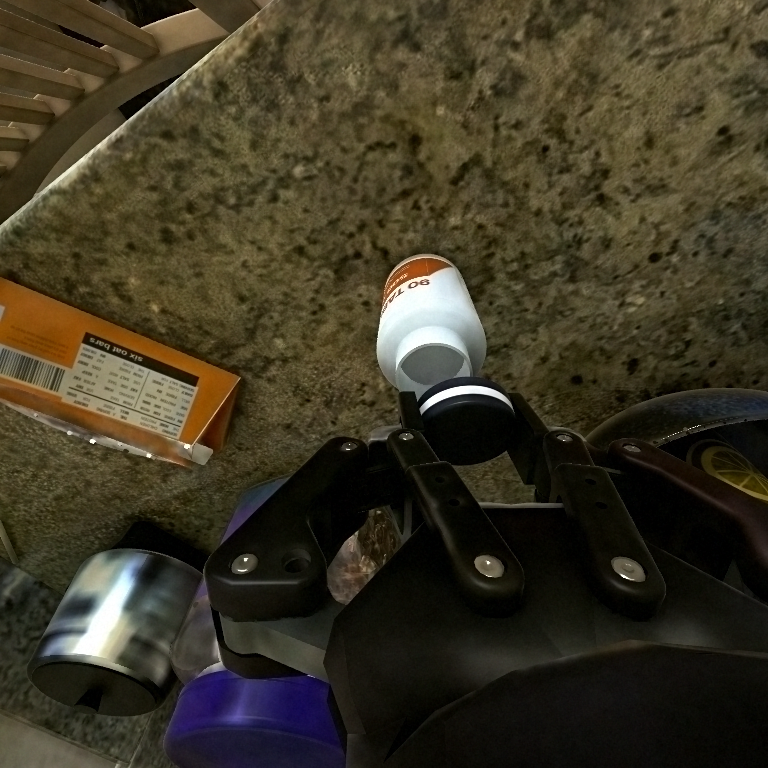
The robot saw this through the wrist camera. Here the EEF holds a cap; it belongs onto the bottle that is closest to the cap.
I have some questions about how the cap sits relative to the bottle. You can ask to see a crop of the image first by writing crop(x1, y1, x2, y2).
crop(380, 270, 580, 470)
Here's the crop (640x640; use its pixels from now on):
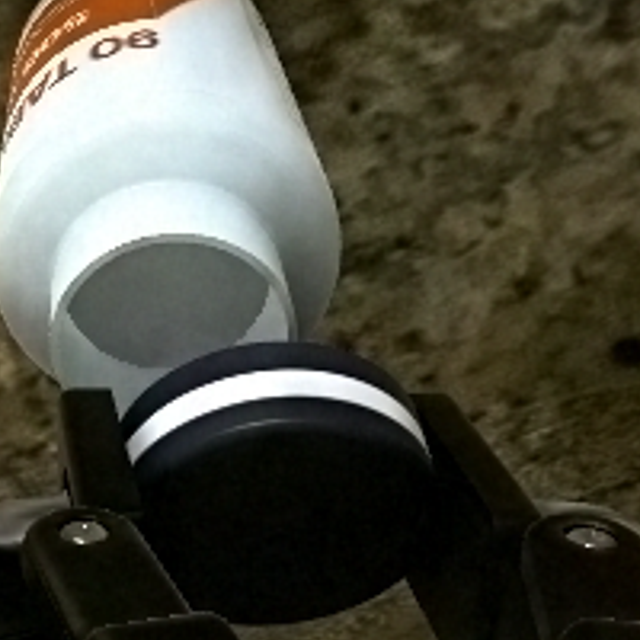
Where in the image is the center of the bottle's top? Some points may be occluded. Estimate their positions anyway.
[172, 344]
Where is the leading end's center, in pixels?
[262, 450]
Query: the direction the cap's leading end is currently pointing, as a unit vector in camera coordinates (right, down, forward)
[0.00, -0.69, 0.72]
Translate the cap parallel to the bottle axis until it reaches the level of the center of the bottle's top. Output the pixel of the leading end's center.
[258, 431]
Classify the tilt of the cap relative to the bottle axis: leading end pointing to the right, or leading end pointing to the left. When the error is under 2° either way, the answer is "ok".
ok
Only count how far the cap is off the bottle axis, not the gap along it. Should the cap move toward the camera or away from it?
toward
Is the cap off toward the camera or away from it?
away
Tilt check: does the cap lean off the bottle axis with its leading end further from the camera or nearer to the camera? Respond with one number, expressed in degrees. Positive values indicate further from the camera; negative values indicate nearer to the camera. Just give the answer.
-12
